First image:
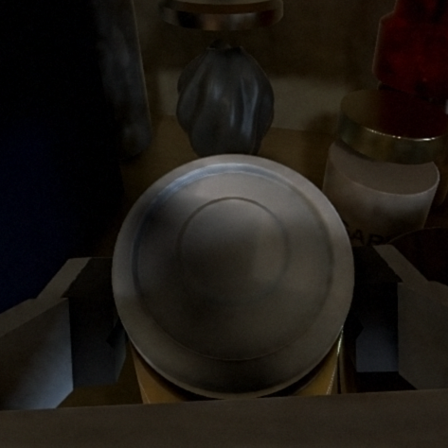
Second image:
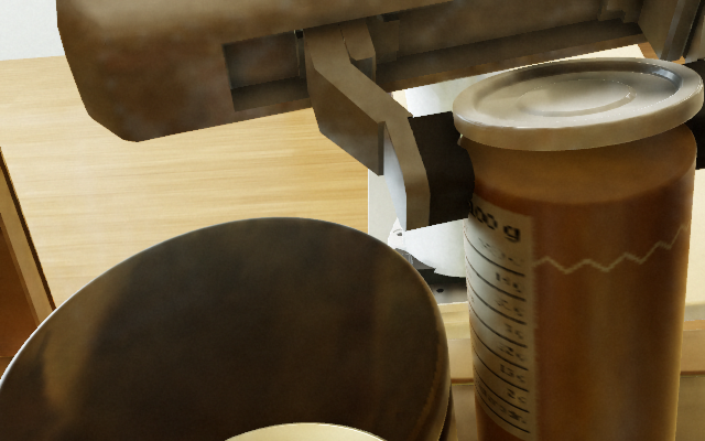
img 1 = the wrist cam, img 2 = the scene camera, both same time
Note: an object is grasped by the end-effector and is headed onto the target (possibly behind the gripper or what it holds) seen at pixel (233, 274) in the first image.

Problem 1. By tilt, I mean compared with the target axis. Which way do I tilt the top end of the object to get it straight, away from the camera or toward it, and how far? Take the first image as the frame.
Away from the camera, 11 degrees
